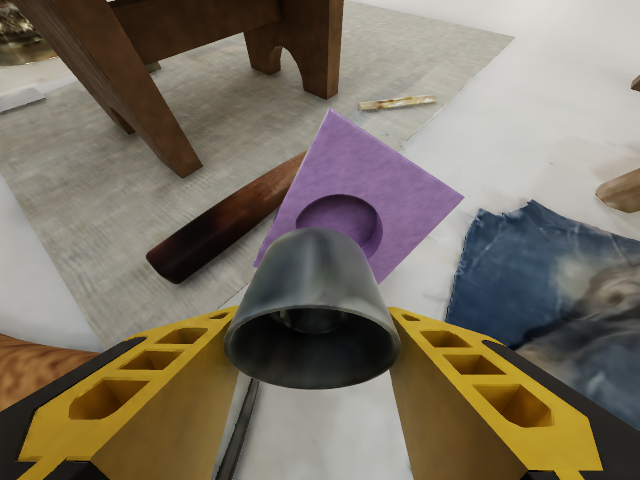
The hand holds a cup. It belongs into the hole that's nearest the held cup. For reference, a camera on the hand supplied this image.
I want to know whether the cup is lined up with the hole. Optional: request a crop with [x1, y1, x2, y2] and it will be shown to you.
[170, 130, 440, 400]
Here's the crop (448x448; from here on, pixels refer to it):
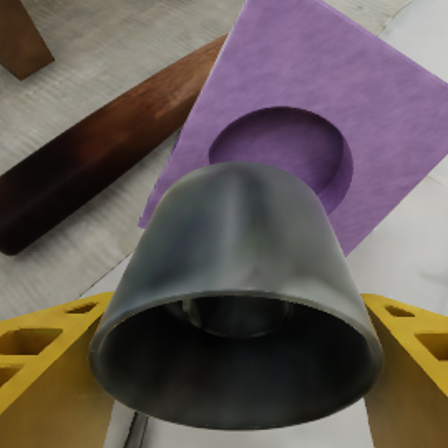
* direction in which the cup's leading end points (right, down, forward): [0.00, -0.60, 0.80]
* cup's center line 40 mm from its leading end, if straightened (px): (236,354)
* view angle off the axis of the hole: 33 degrees
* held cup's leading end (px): (240,228)
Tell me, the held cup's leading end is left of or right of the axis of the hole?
left
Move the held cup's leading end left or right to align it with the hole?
right
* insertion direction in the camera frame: [0.00, -0.55, 0.84]
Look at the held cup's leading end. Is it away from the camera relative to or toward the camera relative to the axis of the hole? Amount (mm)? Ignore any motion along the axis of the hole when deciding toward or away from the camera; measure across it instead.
toward, 3.9 mm
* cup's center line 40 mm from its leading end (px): (236,360)
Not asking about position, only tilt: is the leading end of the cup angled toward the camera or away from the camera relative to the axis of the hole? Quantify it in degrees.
toward, 4 degrees
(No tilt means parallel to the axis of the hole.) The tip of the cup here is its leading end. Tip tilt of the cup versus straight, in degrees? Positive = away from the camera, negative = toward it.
-4°
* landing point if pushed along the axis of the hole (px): (242,170)
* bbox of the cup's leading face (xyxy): [156, 158, 324, 280]
